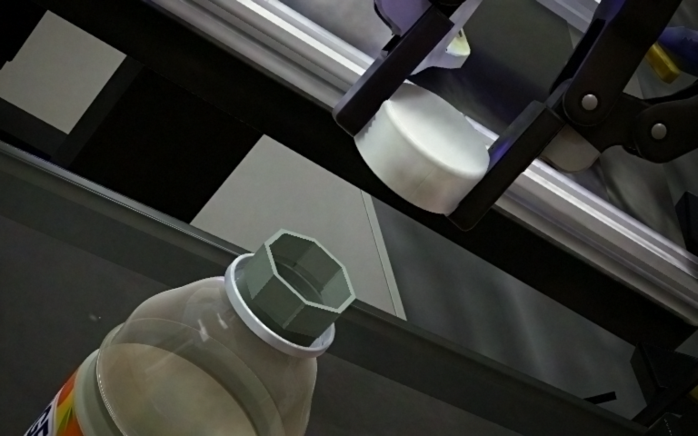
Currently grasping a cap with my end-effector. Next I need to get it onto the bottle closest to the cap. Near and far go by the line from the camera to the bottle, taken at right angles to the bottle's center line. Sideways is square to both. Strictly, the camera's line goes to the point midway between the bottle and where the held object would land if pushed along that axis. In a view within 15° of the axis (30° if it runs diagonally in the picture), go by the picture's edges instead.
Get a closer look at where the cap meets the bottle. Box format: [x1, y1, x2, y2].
[220, 40, 530, 350]
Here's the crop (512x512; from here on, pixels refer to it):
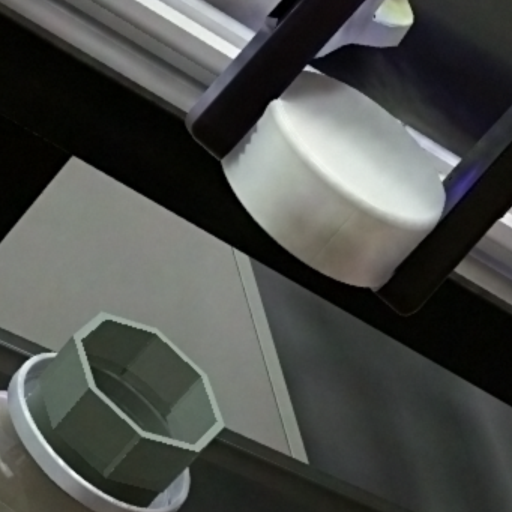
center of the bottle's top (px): (150, 380)
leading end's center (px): (308, 206)
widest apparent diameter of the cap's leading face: 220 px
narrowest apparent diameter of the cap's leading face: 94 px
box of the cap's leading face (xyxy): [218, 127, 396, 288]
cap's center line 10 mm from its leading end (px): (347, 161)
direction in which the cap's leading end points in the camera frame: [-0.58, 0.67, 0.47]
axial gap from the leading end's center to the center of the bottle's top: 35 mm
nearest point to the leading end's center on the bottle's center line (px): (284, 233)
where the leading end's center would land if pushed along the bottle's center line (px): (177, 351)
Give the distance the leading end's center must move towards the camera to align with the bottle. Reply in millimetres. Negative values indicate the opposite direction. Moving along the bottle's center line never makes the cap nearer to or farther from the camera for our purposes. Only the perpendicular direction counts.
12
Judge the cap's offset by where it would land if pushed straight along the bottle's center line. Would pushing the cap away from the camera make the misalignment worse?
Yes
